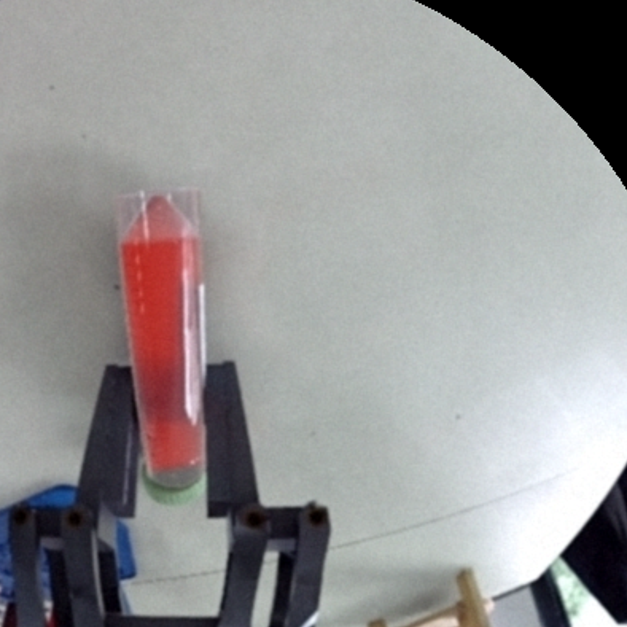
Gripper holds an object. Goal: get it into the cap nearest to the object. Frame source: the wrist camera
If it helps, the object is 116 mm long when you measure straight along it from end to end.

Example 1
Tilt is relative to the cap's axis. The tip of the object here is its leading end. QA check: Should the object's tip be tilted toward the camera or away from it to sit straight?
The tip should be tilted 4° away from the camera.
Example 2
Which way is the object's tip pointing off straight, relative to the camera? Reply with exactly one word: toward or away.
toward
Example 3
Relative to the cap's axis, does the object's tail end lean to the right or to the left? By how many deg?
Right, 5 deg
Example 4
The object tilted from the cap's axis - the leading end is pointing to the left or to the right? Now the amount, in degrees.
Left, 5 deg
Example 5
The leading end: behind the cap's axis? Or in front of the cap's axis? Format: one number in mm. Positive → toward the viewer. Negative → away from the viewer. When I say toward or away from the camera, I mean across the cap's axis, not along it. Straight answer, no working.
+14.9
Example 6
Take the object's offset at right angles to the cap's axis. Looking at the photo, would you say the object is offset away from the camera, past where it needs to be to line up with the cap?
No
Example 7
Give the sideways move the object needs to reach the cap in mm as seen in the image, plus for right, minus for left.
-1.7 mm
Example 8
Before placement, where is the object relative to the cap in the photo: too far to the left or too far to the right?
It's too far to the right.
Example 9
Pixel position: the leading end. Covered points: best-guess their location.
x=176, y=467
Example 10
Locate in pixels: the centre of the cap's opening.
x=173, y=468
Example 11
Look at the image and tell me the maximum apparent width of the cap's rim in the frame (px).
54 px
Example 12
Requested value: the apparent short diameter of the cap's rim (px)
39 px
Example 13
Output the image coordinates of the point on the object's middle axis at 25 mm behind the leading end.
x=172, y=422
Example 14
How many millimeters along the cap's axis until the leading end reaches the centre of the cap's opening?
15.6 mm
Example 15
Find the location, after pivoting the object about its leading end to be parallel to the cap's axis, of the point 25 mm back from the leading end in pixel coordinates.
x=168, y=425
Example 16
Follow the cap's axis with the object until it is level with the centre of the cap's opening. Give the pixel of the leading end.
x=180, y=488
